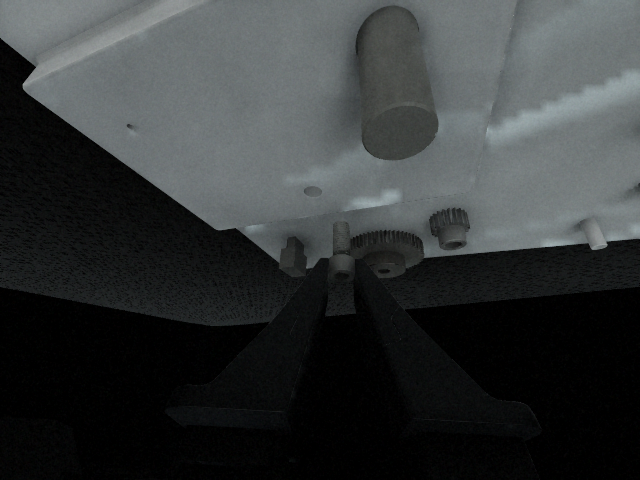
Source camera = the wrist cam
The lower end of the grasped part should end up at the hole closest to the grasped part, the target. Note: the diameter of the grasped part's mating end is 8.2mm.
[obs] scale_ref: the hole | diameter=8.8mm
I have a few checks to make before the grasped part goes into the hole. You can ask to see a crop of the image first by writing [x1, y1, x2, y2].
[250, 160, 400, 310]
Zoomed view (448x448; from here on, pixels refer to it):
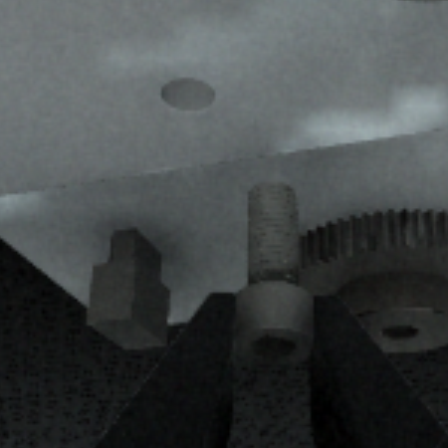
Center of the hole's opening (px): (188,95)
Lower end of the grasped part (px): (272,195)
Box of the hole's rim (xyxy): [161, 79, 214, 111]
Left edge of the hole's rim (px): (161,95)
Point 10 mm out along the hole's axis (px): (185,146)
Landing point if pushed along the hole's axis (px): (272,125)
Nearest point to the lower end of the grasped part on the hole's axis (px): (183,168)
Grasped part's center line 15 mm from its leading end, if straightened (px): (272,277)
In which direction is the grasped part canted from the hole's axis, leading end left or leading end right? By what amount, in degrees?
0.0°
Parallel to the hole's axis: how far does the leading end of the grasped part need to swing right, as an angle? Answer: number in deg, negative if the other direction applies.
0.0
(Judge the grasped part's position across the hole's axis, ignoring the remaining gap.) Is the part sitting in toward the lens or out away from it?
out
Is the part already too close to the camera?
No
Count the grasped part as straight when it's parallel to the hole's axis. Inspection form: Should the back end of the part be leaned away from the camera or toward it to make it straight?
The back end should be leaned 6.6° away from the camera.
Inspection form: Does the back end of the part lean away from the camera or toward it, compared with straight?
The back end leans 6.6° toward the camera.
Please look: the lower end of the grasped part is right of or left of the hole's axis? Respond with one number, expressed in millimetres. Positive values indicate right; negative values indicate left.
14.7
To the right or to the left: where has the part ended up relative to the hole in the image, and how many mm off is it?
To the right, 14.7 mm
